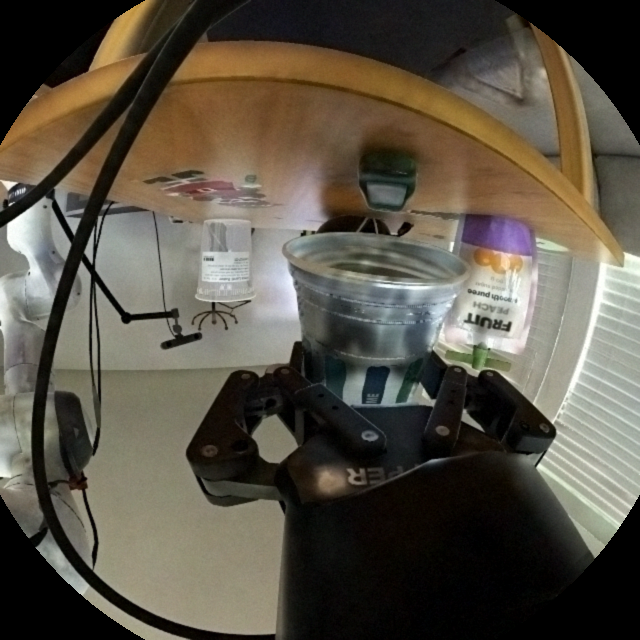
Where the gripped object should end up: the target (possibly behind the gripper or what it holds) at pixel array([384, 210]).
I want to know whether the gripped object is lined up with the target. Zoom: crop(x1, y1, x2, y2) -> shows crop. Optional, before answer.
crop(240, 130, 520, 410)
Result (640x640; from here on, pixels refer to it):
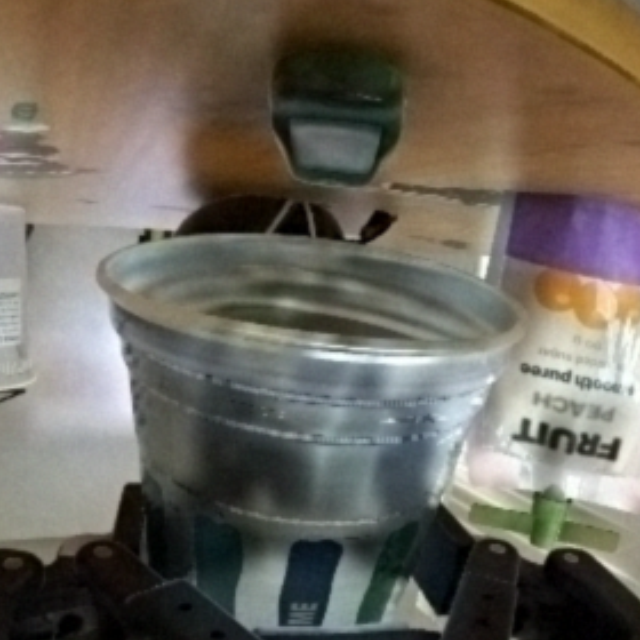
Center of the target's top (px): (331, 184)
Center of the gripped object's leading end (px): (315, 267)
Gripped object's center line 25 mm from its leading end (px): (304, 370)
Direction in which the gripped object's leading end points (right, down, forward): [0.03, -0.87, -0.49]
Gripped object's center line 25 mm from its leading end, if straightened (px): (303, 377)
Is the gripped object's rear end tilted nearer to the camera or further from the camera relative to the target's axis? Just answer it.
Further
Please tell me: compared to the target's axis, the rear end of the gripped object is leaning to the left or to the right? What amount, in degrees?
0°
